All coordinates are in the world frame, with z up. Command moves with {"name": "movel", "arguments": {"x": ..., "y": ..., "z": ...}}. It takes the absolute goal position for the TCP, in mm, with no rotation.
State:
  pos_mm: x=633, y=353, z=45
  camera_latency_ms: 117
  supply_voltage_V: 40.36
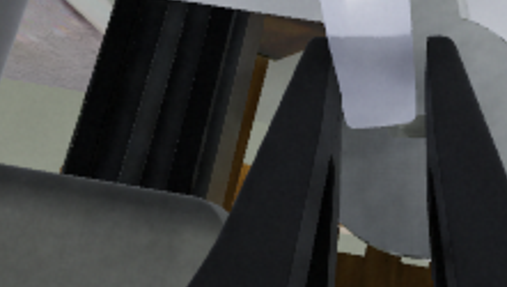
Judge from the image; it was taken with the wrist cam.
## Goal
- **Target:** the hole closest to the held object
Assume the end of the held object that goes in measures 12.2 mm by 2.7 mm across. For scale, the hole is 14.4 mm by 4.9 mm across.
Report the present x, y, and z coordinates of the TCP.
x=633, y=353, z=45
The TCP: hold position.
{"name": "movel", "arguments": {"x": 633, "y": 353, "z": 45}}
